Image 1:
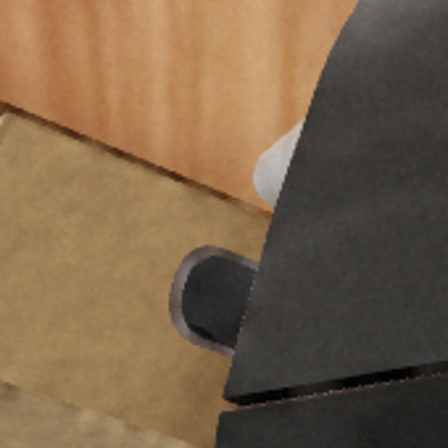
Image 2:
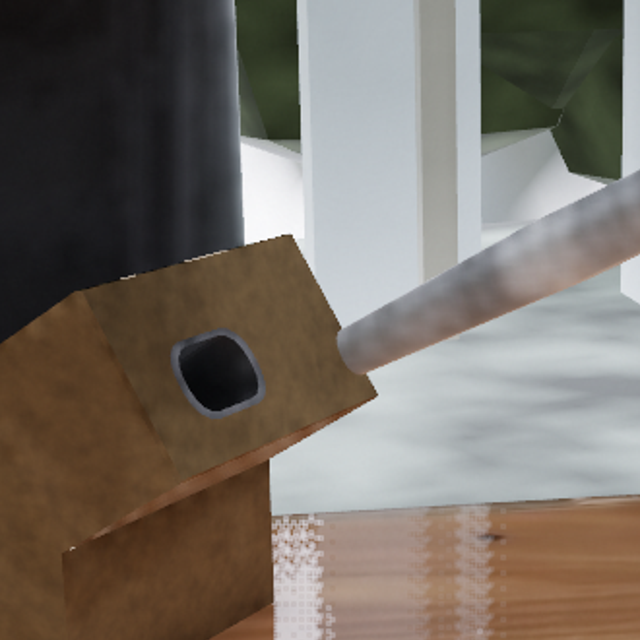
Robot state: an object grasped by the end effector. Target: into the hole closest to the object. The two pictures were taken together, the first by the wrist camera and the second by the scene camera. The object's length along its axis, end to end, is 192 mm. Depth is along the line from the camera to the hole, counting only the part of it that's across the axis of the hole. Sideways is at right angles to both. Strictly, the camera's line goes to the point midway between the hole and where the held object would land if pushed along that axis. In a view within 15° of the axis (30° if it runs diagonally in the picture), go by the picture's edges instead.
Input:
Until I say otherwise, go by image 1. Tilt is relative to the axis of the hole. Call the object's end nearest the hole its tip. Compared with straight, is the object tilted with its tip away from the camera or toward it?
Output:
It's tilted with its tip toward the camera.
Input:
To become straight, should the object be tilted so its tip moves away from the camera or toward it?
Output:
It should be tilted so its tip moves away from the camera.
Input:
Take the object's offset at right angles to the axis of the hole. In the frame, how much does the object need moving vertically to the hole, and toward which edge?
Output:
8.2 mm, toward the bottom edge
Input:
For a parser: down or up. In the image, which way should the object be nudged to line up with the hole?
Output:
down
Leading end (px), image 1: (290, 185)
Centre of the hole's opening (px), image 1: (242, 307)
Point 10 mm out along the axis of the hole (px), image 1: (292, 277)
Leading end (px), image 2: (361, 347)
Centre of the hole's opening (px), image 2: (219, 372)
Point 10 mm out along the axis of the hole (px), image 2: (277, 335)
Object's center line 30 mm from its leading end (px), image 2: (563, 249)
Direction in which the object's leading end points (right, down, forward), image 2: [-0.69, 0.31, 0.65]
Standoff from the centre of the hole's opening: 16.0 mm
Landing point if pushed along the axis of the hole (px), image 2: (266, 405)
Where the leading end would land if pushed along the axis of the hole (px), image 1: (211, 237)
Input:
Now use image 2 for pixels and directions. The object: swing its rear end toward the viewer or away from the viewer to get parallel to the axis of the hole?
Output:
Away
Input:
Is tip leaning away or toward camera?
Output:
away
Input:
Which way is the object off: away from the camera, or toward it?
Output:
away
